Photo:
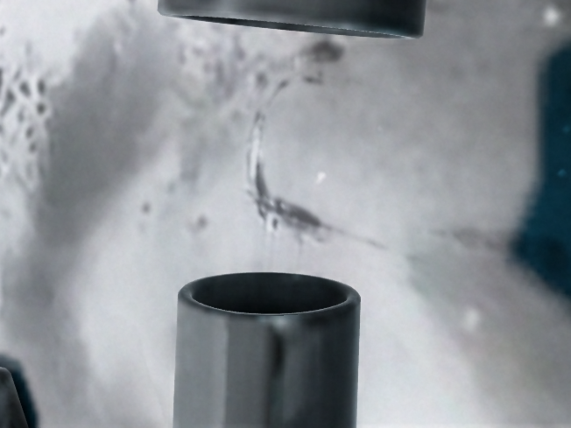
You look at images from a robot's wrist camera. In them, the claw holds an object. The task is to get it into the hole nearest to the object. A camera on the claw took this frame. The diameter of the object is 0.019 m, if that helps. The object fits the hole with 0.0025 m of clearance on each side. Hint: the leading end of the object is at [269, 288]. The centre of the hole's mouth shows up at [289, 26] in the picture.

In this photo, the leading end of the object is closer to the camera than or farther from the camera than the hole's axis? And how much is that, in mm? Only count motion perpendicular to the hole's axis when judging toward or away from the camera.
Hard to tell from this view: probably between 14.0 mm closer and 3.0 mm farther. A closer look or another angle would help.
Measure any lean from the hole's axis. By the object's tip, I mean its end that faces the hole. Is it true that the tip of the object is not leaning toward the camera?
Yes
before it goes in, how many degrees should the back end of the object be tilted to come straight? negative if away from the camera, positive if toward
-4°
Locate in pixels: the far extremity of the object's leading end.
[271, 271]
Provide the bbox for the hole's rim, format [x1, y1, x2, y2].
[175, 14, 404, 38]
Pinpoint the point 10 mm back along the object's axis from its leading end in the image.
[266, 384]
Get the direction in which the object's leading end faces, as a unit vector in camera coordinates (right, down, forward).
[0.03, -1.00, 0.02]
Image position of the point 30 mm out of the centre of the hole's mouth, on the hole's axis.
[262, 306]
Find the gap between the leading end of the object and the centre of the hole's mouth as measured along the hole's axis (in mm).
27.4 mm
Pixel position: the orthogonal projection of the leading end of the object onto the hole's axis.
[264, 283]
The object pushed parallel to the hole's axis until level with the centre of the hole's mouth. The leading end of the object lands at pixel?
[295, 26]
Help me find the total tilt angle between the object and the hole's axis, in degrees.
5°
